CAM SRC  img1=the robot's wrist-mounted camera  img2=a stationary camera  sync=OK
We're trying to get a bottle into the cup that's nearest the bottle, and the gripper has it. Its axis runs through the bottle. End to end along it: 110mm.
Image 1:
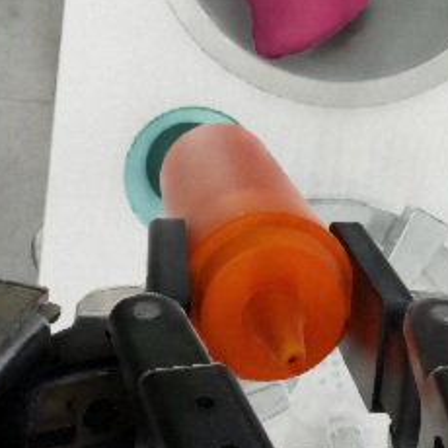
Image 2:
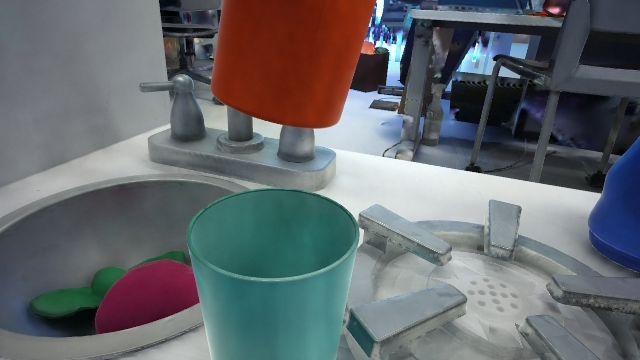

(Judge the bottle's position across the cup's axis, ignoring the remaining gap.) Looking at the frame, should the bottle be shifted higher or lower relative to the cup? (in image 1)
Lower
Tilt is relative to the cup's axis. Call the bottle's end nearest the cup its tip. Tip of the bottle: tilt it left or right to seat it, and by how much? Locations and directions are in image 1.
Right by 4°
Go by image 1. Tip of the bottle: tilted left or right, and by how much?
Left by 4°
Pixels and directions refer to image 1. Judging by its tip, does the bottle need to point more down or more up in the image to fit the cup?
down
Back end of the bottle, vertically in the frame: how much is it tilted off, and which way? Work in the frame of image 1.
12°, down
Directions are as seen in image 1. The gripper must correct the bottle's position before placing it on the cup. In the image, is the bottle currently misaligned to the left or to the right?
To the right
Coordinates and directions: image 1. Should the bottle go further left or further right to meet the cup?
left
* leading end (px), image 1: [217, 177]
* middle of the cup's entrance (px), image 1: [193, 176]
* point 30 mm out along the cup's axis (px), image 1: [196, 183]
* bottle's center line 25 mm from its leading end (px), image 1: [227, 204]
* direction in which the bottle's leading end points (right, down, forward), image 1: [-0.05, -0.23, 0.97]
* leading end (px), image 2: [276, 105]
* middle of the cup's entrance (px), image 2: [275, 224]
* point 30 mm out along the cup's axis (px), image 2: [275, 120]
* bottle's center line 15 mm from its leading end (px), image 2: [289, 46]
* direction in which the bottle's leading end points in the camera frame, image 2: [-0.26, 0.88, 0.40]
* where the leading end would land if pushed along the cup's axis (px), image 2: [276, 213]
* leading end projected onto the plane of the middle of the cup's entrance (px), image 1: [212, 171]
